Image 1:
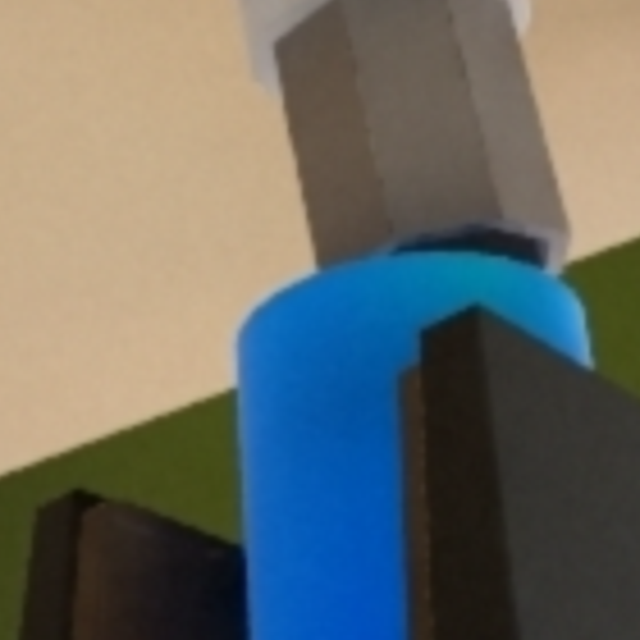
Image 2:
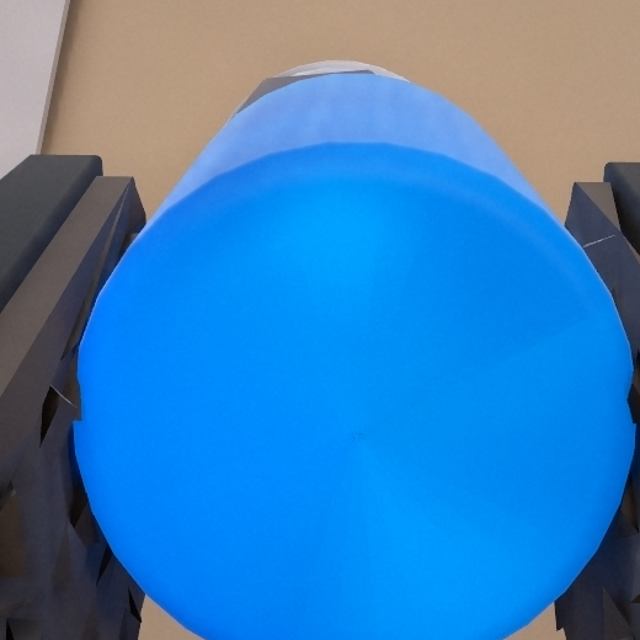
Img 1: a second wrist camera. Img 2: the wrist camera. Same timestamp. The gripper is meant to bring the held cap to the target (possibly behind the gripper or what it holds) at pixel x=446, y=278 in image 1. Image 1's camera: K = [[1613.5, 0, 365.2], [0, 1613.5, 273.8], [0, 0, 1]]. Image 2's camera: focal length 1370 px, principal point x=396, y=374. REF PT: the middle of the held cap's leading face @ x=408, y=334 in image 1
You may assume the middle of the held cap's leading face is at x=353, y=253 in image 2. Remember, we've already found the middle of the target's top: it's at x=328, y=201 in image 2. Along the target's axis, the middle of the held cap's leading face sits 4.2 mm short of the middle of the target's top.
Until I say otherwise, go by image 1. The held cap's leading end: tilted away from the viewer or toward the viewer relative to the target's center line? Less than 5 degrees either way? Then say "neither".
Away
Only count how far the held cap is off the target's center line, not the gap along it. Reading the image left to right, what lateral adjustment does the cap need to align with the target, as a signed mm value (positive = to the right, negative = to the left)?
+3.4 mm
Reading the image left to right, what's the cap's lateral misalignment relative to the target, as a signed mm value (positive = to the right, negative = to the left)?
-3.4 mm
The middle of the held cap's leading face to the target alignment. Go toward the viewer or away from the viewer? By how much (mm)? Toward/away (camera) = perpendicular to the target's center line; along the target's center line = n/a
Away, 1.8 mm
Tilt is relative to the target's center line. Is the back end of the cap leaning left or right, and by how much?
Left, 6°
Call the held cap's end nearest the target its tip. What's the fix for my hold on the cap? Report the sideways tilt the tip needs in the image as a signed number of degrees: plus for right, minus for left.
-6°
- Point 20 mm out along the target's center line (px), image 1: x=510, y=552
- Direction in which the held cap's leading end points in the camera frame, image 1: [-0.08, -0.88, 0.47]
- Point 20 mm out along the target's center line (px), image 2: x=319, y=206
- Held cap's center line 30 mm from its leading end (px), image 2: x=355, y=385
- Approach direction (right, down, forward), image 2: [-0.02, -0.14, 0.99]
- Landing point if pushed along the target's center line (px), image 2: x=354, y=250
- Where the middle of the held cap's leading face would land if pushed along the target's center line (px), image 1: x=396, y=280
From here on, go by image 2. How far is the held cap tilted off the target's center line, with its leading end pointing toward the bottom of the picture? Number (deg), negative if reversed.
-9
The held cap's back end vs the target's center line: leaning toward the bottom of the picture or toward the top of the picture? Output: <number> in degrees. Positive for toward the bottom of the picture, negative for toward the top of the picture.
+9
